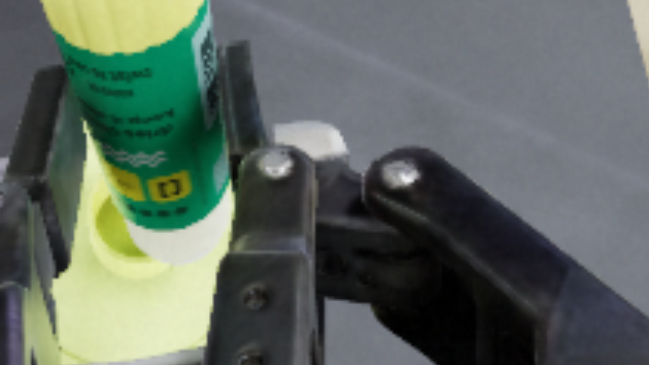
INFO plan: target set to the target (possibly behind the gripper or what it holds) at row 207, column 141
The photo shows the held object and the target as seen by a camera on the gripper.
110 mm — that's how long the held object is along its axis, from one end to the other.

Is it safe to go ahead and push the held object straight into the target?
No. Tilt the held object's back end 10° to the right and 13° toward the bottom of the picture, pivoting on its leading end. Shift the held object 10.4 mm to the left and 7.3 mm toward the top of the picture. Then slide it straight in.
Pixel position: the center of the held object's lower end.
(180, 219)
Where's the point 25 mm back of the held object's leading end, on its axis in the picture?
(169, 172)
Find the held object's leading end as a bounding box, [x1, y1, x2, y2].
[133, 175, 227, 265]
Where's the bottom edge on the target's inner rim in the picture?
(137, 258)
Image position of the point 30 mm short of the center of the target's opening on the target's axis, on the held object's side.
(143, 180)
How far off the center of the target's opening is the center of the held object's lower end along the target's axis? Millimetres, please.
Unclear from nearly end-on: roughly 5 to 32 mm. A side view would help.
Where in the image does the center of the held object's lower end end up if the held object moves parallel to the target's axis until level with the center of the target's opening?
(176, 234)
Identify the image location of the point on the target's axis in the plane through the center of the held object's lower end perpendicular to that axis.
(142, 189)
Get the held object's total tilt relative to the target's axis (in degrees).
17
